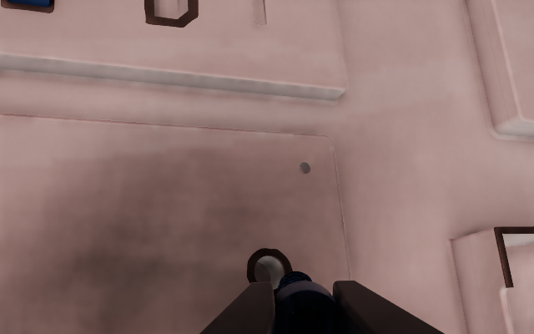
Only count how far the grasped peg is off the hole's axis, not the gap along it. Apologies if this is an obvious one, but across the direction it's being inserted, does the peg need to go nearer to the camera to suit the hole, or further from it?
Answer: further
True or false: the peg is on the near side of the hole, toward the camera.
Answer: True
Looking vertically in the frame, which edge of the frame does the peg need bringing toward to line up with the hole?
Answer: The top edge
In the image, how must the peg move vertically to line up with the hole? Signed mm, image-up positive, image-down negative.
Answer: +5.5 mm
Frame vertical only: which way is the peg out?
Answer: Toward the bottom
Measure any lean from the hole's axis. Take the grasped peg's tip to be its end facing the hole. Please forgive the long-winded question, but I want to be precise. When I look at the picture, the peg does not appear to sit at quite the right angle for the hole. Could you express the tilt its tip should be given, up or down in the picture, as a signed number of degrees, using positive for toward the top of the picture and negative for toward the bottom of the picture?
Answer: -12°
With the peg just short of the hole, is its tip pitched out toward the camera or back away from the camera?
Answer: Back away from the camera
